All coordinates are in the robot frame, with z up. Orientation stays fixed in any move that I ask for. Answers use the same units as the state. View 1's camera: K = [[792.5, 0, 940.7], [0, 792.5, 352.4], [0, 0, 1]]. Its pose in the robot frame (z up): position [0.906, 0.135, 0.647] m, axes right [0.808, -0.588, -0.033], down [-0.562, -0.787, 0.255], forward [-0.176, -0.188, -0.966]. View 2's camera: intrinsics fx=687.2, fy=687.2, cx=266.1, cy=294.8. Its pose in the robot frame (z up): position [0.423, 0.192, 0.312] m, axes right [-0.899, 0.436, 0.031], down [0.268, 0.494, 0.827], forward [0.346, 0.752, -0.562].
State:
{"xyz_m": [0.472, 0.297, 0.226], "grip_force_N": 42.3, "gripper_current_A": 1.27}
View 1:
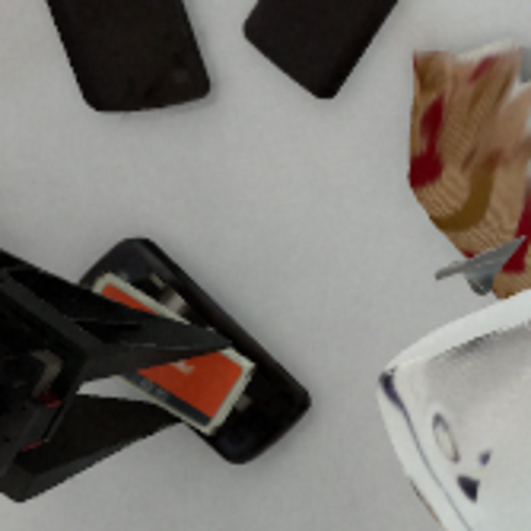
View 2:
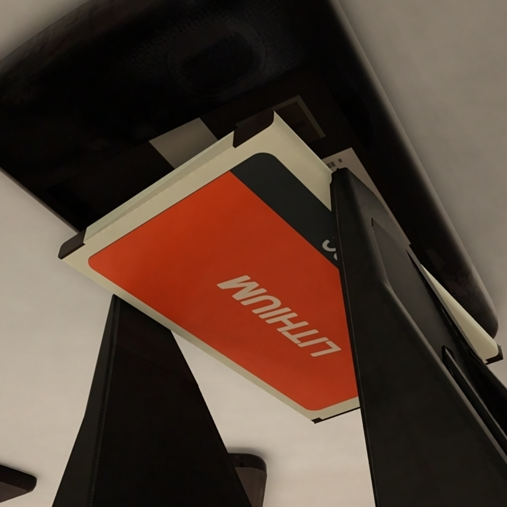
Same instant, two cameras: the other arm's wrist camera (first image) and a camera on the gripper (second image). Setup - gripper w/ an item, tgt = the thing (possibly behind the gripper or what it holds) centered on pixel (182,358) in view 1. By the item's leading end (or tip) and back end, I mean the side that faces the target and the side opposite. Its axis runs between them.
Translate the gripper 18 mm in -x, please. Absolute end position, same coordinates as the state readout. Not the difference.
[0.454, 0.297, 0.226]

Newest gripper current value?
1.27 A
